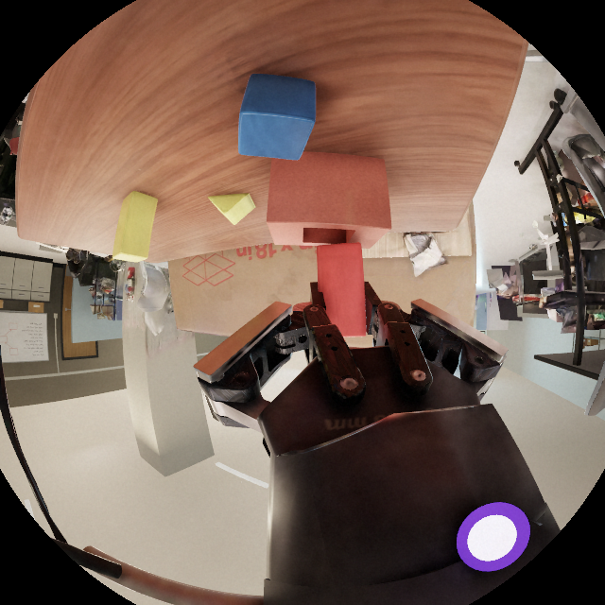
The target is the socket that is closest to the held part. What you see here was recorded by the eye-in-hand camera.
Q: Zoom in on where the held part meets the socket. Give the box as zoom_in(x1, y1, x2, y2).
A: zoom_in(250, 140, 450, 340)
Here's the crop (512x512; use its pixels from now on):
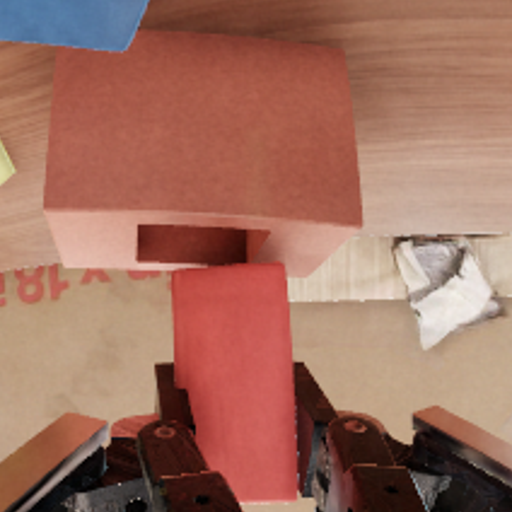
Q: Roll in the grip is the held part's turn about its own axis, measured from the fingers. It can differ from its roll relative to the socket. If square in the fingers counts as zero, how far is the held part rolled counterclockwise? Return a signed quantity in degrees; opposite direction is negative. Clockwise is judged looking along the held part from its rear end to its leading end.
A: 13
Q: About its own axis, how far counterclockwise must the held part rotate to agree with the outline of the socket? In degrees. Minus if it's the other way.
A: -13
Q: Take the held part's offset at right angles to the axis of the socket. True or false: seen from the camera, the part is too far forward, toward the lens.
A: False
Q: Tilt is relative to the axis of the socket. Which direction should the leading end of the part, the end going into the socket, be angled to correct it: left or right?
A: right
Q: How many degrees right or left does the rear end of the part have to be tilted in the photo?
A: 3° left.
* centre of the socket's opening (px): (198, 247)
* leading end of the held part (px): (231, 278)
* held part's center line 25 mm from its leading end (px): (236, 368)
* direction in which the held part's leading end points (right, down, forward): [-0.03, -1.00, 0.05]
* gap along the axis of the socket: 5.9 mm
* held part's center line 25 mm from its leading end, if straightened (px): (230, 368)
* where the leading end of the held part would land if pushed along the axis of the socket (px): (230, 257)
